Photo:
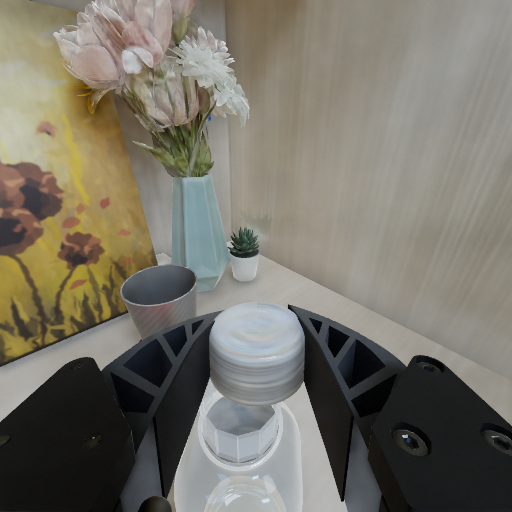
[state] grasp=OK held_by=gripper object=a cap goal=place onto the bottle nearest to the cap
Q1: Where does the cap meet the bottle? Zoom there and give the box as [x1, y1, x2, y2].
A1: [180, 290, 390, 500]
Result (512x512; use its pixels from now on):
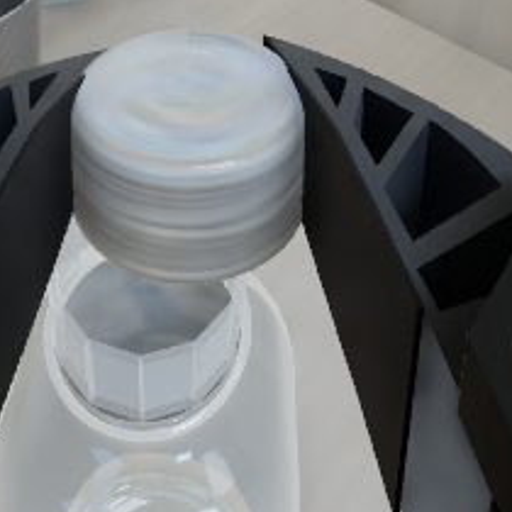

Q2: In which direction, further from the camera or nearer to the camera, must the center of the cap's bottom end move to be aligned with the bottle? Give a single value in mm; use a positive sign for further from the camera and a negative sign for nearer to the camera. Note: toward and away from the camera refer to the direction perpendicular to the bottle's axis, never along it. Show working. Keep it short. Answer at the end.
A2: Lower end at (188, 183), bottle at (147, 253)
Gap along the axis ≈ 9.8 mm
Pushed straight on, it lands at (188, 219)
Its miss has a component of 33.3 px further from the camera
Scale that way ≈ 5.17 px/mm
Offset = 33.3 / 5.17 = 6.4 mm
Answer: -6.4

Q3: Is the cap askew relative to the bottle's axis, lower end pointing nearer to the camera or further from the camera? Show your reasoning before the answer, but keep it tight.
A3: Lower end at (188, 183)
20 mm back along its center line: (188, 87)
If it were straight, that would be at (190, 99)
The difference has a component of 13.4 px further from the camera
At about 4.42 px/mm, that's 13.4 / 4.42 = 3.0 mm
Its tail end leans asin(3.0 / 20) = 9° that way, so its lower end points nearer to the camera
Answer: Nearer

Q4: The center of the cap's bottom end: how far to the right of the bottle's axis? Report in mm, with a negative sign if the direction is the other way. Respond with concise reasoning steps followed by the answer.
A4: Lower end at (188, 183), bottle at (147, 253)
Gap along the axis ≈ 9.8 mm
Pushed straight on, it lands at (188, 219)
Its miss has a component of 40.9 px to the right
Scale that way ≈ 5.57 px/mm
Offset = 40.9 / 5.57 = 7.3 mm
Answer: 7.3
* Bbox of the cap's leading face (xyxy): [71, 110, 306, 287]
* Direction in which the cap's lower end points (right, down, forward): [0.01, 0.94, 0.33]
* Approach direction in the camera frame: [-0.01, 0.88, 0.47]
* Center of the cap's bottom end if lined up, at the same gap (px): (146, 216)
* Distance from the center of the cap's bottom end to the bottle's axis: 9.8 mm
